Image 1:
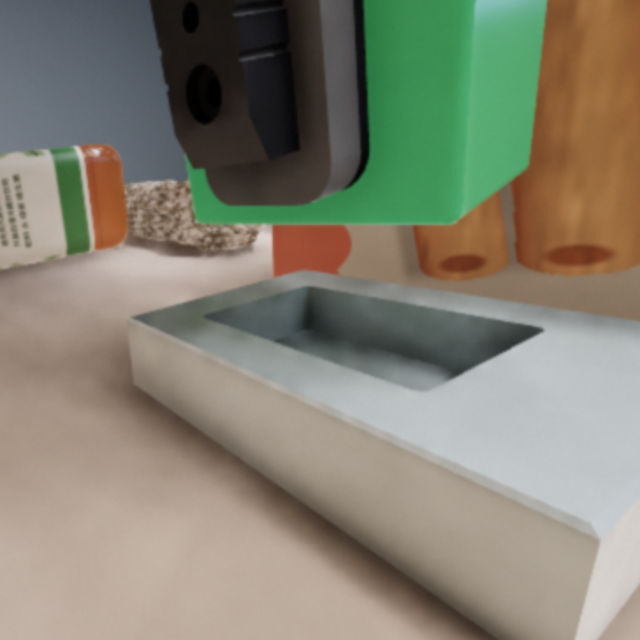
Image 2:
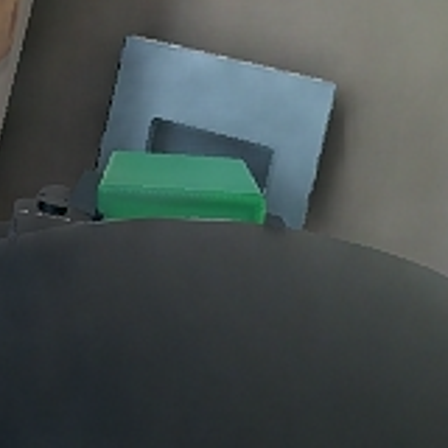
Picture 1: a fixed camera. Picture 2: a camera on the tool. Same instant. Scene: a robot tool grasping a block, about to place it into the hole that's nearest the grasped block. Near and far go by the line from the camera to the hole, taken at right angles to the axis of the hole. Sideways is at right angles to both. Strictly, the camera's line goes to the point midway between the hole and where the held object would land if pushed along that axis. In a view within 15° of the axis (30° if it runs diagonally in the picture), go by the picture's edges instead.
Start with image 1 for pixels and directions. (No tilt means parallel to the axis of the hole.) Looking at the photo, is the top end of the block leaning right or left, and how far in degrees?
Left, 4°
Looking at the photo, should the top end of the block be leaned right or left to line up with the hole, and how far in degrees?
Right, 4°
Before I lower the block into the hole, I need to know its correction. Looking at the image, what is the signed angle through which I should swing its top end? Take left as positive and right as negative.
-4°
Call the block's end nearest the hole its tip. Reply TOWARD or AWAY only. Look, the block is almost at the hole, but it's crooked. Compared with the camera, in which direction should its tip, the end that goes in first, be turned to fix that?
TOWARD
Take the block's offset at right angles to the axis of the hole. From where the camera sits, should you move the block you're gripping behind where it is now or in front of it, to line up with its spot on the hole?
In front
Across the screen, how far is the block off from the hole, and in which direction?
1.3 mm to the left
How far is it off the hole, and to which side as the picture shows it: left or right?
1.3 mm to the left
